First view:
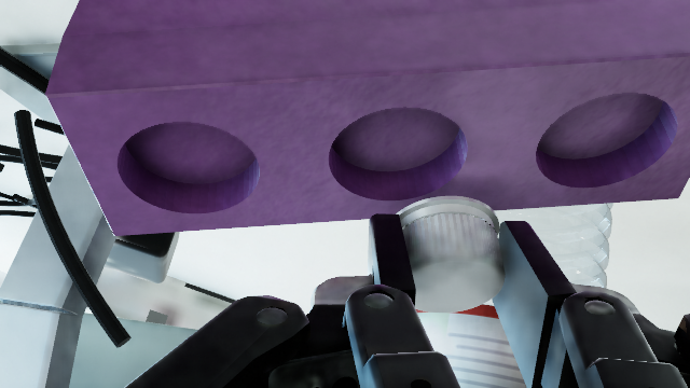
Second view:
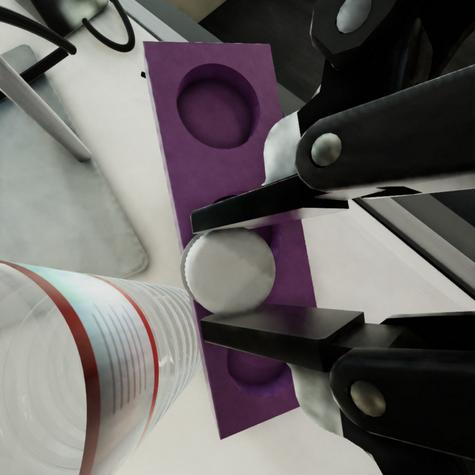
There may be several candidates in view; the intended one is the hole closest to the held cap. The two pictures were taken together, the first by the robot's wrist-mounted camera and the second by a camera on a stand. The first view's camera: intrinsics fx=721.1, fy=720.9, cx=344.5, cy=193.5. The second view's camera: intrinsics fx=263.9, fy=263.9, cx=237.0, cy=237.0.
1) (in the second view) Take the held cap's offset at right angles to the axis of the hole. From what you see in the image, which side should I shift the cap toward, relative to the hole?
The right
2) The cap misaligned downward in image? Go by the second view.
Yes
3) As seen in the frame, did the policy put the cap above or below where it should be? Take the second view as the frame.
Below
